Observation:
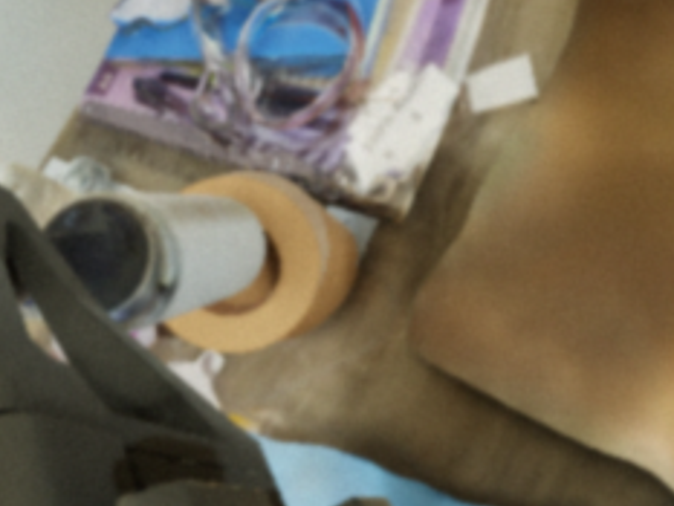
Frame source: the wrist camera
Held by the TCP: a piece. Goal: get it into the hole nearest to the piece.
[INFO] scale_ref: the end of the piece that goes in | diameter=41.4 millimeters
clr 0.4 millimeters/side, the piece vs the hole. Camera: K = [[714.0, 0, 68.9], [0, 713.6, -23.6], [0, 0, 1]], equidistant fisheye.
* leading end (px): (215, 247)
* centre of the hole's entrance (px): (228, 266)
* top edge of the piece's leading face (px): (216, 195)
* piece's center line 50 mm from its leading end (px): (170, 254)

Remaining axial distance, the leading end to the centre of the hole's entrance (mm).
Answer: Hard to tell from this far: probably 0 to 22 mm. A closer look would settle it.
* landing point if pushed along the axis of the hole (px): (219, 244)

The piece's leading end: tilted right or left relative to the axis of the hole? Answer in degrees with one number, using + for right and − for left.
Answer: 4

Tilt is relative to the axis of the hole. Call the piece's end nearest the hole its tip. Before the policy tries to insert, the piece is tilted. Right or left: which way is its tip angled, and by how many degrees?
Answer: Right, 4 degrees

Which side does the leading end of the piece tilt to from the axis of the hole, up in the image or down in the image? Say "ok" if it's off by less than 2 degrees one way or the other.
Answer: down

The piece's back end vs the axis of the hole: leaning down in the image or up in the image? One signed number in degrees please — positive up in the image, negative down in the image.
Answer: 6

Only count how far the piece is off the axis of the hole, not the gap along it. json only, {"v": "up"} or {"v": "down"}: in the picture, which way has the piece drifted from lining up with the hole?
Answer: {"v": "up"}

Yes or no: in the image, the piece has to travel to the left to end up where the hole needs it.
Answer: No

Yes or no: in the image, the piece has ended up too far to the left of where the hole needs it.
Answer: Yes
